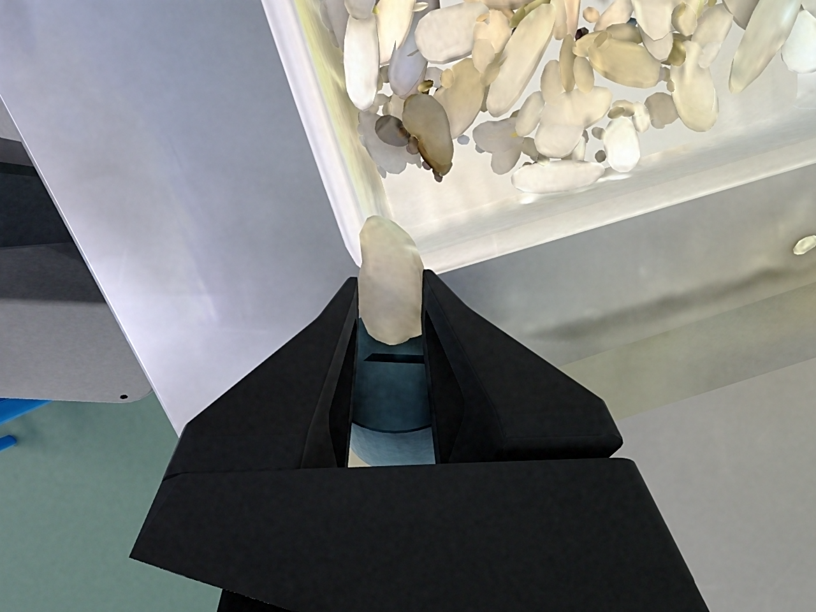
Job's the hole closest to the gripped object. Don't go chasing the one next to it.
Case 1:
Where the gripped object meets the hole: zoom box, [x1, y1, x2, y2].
[290, 150, 530, 390]
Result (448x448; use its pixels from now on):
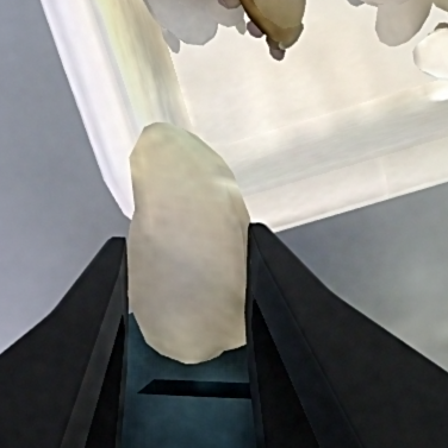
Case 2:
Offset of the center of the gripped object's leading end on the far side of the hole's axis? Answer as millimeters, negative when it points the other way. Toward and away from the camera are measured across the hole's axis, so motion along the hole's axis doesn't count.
+5.1
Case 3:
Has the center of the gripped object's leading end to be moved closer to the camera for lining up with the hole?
yes
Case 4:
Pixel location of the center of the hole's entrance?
[205, 388]
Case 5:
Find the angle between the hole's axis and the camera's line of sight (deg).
38
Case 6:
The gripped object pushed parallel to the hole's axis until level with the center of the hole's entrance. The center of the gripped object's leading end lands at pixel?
[200, 370]
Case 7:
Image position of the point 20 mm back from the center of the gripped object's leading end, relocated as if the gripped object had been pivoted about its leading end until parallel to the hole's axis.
[189, 291]
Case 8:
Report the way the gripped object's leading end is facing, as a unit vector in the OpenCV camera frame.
[0.09, 0.93, 0.36]
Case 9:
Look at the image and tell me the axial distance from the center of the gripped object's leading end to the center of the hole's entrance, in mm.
2.3
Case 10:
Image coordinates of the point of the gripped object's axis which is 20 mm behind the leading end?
[188, 270]
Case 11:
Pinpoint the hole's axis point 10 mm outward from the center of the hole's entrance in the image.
[200, 356]
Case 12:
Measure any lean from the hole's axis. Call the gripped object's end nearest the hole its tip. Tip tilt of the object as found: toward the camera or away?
As found, the tip is tilted 22° toward the camera.
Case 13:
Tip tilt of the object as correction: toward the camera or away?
As correction, the tip should be tilted 22° away from the camera.
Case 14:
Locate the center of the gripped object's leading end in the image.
[199, 362]
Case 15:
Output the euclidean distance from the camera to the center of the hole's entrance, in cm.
13.2 cm
